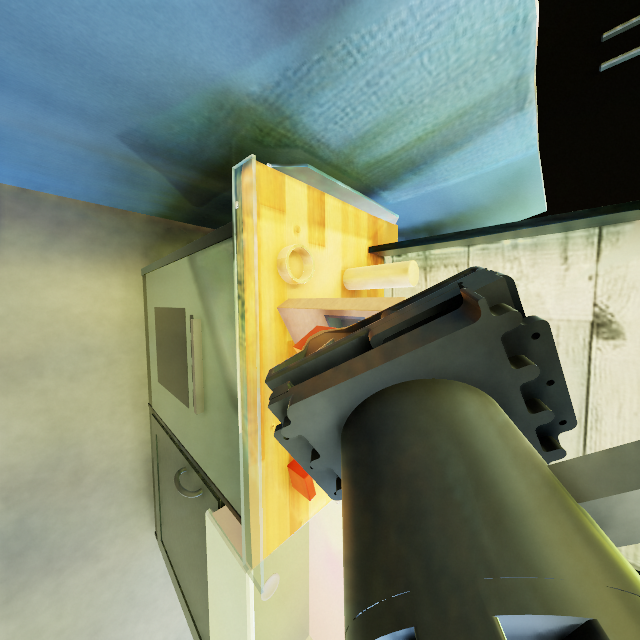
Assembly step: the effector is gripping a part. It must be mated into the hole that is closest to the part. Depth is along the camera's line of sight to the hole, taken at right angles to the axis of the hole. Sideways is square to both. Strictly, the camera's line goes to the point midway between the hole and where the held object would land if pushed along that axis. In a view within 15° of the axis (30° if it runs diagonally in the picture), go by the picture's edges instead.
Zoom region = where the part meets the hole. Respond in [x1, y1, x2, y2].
[300, 270, 410, 380]
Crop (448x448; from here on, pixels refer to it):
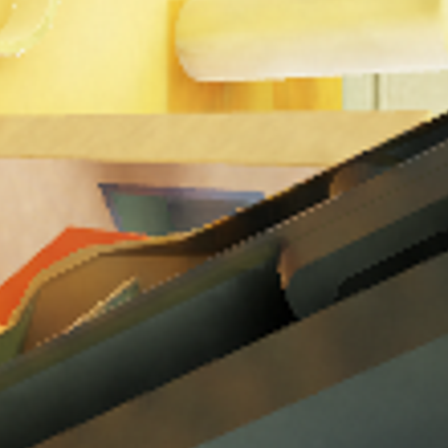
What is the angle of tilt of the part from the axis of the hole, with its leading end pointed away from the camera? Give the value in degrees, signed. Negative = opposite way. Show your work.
Leading end at (144, 285)
10 mm back along its center line: (108, 318)
If it were straight, that would be at (114, 316)
The difference has a component of 7.2 px further from the camera
At about 2.77 px/mm, that's 7.2 / 2.77 = 2.6 mm
Its rear end leans asin(2.6 / 10) = 15° that way, so its leading end points nearer to the camera
Final answer: -15
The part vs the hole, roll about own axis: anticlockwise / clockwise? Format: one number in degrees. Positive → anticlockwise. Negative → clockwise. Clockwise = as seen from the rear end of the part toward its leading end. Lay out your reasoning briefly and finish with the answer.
Across its leading end, its midline runs from (106, 228) to (180, 339)
Matched to the hole, that would run from (114, 230) to (171, 335)
So it's rolled about 11° anticlockwise
Final answer: 11
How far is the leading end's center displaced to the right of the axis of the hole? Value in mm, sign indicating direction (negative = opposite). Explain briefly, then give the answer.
Leading end at (144, 285), hole at (204, 266)
Gap along the axis ≈ 11.5 mm
Pushed straight in, it lands at (175, 251)
Its miss has a component of 31.0 px to the left
Scale that way ≈ 4.97 px/mm
Offset = 31.0 / 4.97 = 6.2 mm
Final answer: -6.2
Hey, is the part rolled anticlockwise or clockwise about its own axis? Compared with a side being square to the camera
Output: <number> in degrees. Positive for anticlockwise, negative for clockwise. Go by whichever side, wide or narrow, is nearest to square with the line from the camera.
-26
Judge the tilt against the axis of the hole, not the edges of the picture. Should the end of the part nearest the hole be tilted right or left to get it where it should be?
left
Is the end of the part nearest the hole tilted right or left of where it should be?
right
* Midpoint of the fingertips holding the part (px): (105, 319)
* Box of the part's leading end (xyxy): [69, 223, 225, 352]
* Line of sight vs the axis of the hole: 52°
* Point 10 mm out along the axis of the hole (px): (177, 296)
